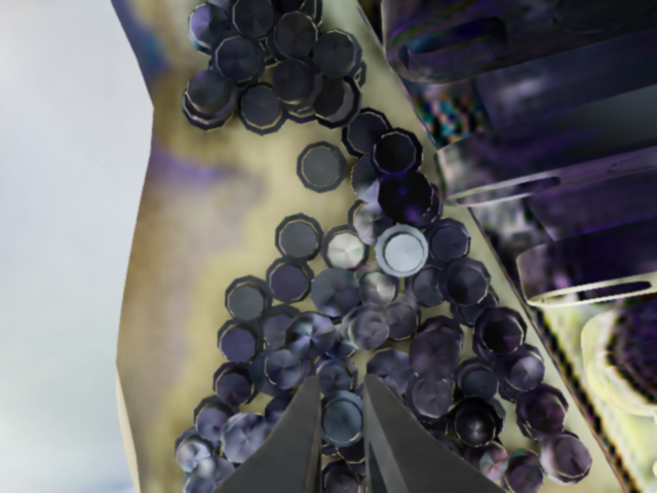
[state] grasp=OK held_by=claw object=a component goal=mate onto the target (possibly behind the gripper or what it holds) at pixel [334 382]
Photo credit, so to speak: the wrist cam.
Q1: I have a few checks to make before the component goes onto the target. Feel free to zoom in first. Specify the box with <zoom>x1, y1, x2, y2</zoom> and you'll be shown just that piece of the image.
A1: <zoom>270, 320, 410, 460</zoom>
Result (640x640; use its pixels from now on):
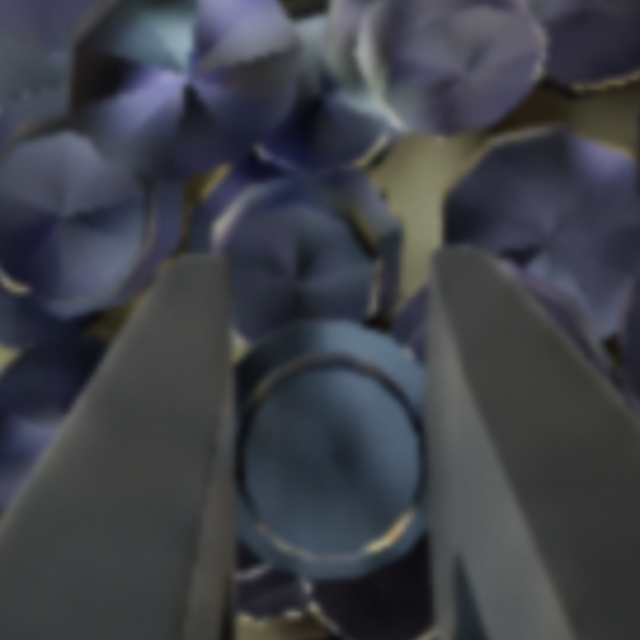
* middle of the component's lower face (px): (327, 444)
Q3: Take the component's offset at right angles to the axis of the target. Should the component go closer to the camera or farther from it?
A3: Closer
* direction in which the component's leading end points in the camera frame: [-0.01, 0.18, 0.98]
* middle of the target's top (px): (294, 283)
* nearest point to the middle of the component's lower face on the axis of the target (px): (294, 344)
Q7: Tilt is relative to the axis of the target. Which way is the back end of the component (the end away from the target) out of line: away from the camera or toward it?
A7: Toward it
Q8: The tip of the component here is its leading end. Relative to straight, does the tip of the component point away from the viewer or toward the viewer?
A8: away
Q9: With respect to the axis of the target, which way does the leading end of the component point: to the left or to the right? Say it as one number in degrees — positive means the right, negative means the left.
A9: -2
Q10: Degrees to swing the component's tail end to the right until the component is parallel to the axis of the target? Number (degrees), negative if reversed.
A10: -2
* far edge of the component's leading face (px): (332, 575)
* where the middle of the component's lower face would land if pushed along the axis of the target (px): (325, 378)
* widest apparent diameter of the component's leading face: 258 px
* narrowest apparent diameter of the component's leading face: 241 px
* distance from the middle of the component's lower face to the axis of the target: 5.9 mm
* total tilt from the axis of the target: 18°
